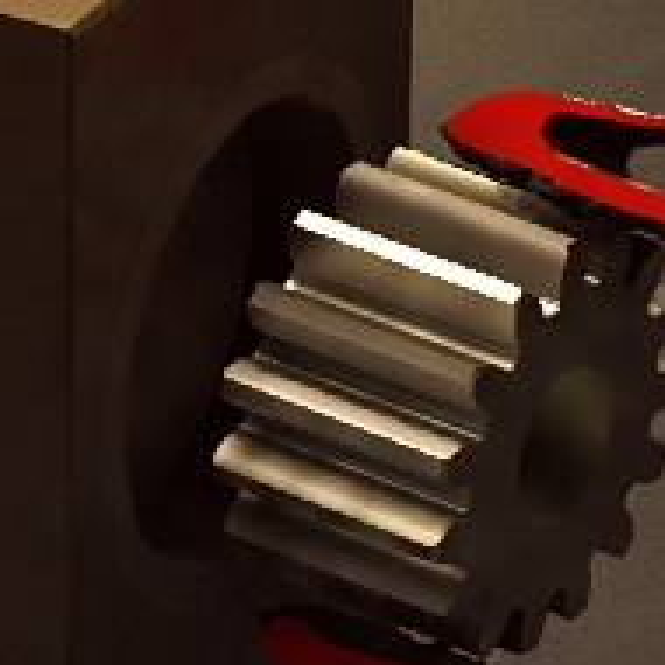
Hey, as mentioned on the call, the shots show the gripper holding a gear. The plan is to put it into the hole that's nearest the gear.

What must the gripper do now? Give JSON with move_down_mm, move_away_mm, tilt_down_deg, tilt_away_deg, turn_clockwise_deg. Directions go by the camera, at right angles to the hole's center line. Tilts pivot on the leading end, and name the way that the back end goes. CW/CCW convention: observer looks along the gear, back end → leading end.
{"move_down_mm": -0.2, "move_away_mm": 0.6, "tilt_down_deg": -4, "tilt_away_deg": 5, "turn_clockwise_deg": 0}
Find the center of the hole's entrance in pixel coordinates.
(247, 334)
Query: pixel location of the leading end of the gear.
(341, 361)
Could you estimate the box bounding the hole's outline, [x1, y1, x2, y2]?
[124, 93, 364, 570]
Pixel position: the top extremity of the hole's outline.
(312, 95)
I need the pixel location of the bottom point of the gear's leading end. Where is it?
(267, 573)
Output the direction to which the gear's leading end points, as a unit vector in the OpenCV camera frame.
[-0.81, -0.31, 0.50]
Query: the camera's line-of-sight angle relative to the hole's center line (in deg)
65 degrees
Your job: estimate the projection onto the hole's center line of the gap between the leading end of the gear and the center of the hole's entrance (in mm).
11 mm
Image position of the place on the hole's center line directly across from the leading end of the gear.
(344, 360)
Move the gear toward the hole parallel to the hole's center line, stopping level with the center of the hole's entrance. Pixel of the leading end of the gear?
(244, 334)
